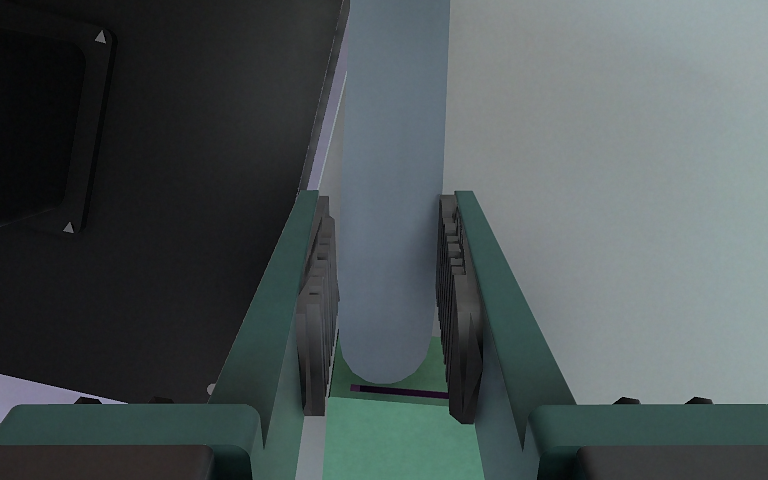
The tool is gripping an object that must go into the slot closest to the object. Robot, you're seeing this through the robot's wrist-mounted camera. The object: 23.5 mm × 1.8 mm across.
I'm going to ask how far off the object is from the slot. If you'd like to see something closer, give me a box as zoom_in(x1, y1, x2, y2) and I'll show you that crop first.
zoom_in(120, 30, 510, 420)
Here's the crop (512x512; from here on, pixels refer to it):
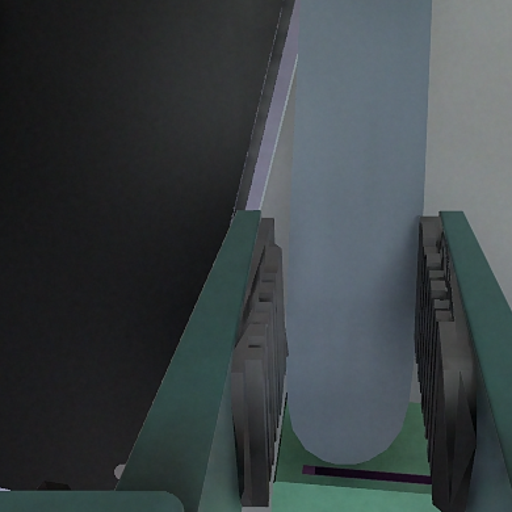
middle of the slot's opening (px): [374, 475]
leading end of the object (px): [345, 460]
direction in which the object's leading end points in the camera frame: [-0.03, 0.85, 0.53]
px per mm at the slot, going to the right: 5.0
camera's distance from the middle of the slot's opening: 17.8 cm
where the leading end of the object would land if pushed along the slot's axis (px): [344, 473]
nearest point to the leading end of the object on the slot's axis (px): [376, 463]
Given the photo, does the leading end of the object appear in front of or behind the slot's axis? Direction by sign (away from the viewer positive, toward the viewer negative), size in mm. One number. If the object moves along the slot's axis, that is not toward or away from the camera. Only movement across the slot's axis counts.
-0.5
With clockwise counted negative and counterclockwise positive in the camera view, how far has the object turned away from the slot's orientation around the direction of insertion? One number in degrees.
+3°
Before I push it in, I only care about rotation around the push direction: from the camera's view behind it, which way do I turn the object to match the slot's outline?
Clockwise
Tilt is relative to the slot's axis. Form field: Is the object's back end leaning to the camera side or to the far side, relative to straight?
The back end leans 9° to the camera side.
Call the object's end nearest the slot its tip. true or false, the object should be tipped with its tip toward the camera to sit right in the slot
true
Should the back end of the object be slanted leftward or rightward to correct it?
It should be slanted rightward.
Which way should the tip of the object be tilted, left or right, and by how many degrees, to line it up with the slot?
Left, 3 degrees
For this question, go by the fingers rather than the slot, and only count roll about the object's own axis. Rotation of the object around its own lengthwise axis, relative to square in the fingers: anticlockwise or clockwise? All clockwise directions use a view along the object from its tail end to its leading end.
anticlockwise
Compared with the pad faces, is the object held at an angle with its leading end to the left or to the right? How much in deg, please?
2° left
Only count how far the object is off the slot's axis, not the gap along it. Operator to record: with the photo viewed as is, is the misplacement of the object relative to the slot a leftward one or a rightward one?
Leftward
